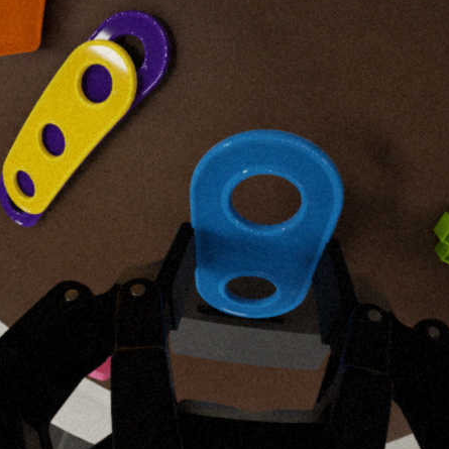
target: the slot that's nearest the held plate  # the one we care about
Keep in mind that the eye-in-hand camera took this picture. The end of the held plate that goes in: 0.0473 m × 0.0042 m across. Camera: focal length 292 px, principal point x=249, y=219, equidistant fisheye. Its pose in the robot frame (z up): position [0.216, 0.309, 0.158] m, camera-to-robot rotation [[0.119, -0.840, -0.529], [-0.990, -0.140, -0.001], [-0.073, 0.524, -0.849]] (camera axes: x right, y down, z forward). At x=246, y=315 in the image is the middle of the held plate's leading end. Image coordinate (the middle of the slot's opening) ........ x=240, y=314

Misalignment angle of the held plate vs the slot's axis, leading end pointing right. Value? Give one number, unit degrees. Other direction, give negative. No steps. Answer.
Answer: 0

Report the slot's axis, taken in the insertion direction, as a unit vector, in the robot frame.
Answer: [-1.00, 0.00, 0.00]

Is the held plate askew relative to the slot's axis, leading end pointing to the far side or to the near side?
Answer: Far side

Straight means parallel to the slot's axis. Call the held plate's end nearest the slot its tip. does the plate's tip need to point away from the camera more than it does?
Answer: no

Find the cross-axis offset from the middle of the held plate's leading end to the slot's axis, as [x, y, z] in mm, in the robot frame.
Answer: [0.0, 3.2, -3.7]

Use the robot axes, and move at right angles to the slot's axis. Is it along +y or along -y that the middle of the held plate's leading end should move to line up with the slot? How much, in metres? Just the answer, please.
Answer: 0.003 m +y

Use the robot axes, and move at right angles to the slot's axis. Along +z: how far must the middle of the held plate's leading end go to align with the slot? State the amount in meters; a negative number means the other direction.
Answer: -0.004

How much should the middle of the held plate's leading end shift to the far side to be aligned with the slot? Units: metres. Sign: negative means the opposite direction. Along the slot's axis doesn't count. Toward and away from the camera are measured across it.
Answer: 0.004

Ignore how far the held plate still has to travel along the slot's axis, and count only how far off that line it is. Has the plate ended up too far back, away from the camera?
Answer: No

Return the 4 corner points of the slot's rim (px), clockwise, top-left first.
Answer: x=197, y=303, x=284, y=315, x=284, y=324, x=195, y=312

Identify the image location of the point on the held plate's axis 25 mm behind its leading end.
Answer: x=251, y=289

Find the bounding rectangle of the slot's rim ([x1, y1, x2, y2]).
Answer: [195, 303, 284, 324]

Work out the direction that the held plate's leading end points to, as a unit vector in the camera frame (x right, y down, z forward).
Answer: [-0.09, 0.73, 0.68]

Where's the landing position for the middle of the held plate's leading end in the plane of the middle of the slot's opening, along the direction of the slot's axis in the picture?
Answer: x=245, y=320

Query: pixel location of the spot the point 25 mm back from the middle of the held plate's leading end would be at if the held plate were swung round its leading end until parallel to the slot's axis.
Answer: x=252, y=282
